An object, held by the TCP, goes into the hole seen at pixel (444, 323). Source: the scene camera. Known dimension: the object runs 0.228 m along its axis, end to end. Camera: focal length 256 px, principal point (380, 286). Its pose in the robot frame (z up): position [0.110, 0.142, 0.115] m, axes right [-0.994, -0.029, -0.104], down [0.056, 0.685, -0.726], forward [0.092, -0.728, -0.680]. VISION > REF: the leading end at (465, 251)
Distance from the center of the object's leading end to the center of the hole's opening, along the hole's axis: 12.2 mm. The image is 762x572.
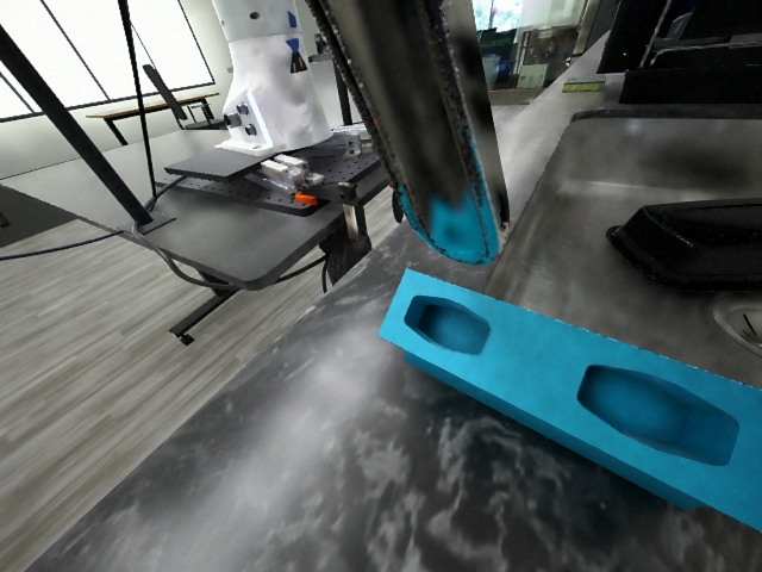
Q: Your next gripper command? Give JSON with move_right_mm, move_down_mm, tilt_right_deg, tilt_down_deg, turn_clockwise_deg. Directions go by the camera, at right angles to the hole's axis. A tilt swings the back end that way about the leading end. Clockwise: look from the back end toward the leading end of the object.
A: {"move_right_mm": -9.2, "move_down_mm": 18.0, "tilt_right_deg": 0, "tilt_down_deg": -3, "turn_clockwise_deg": 0}

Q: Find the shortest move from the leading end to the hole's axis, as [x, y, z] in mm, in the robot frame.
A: [9.3, 13.8, -11.6]

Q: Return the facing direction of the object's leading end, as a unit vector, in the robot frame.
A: [-0.30, -0.53, -0.79]

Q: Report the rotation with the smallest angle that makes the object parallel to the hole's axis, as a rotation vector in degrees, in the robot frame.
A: [3, 0, -1]

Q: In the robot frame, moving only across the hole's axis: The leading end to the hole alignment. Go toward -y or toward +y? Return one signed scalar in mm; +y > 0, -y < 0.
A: +13.8
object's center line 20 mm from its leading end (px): (456, 222)
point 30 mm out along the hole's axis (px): (419, 306)
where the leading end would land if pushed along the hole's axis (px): (469, 265)
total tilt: 3°
